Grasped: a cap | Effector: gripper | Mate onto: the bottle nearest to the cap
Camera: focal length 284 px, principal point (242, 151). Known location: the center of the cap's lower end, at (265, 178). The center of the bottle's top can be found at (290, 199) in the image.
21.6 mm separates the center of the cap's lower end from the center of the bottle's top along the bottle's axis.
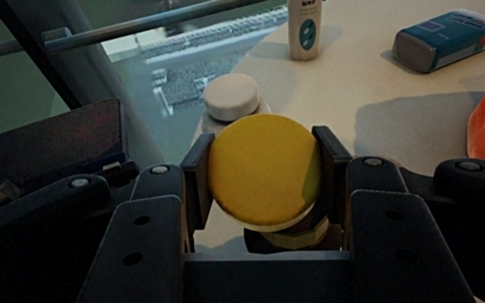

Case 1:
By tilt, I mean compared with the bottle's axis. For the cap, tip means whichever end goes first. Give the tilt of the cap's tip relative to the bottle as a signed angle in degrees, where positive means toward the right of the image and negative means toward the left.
-3°

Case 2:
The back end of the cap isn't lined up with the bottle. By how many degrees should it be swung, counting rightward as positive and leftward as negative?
-3°

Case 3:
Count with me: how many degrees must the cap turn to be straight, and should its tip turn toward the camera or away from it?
17 degrees, toward the camera.

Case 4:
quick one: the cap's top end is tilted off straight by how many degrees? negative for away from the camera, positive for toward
+17°

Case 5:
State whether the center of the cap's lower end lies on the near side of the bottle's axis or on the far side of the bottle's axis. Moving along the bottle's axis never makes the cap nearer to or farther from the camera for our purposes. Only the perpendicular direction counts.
Near side

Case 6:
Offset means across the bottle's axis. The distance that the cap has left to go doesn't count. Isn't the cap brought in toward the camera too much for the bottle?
Yes
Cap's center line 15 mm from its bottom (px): (264, 164)
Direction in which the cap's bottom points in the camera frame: [0.09, 0.41, 0.91]
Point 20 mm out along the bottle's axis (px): (289, 173)
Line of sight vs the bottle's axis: 32 deg
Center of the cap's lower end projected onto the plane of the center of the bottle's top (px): (269, 206)
